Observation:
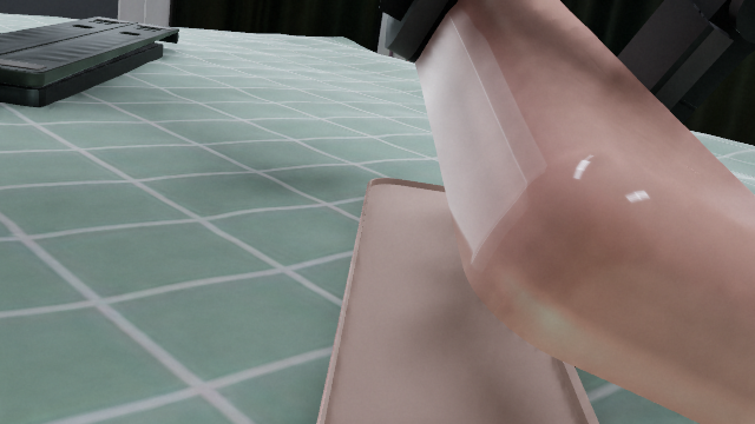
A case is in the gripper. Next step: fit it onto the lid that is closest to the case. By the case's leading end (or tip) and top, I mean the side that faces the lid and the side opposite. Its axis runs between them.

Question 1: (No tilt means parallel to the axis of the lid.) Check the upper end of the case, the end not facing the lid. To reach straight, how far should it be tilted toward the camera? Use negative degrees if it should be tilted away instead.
-7°
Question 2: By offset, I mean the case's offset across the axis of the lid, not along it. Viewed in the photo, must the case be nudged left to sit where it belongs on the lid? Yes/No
Yes
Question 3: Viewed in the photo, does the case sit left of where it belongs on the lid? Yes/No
No
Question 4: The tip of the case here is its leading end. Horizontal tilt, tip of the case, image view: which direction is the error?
Left
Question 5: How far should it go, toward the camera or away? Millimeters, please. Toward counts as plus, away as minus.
+2.9 mm
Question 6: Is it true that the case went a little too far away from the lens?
Yes
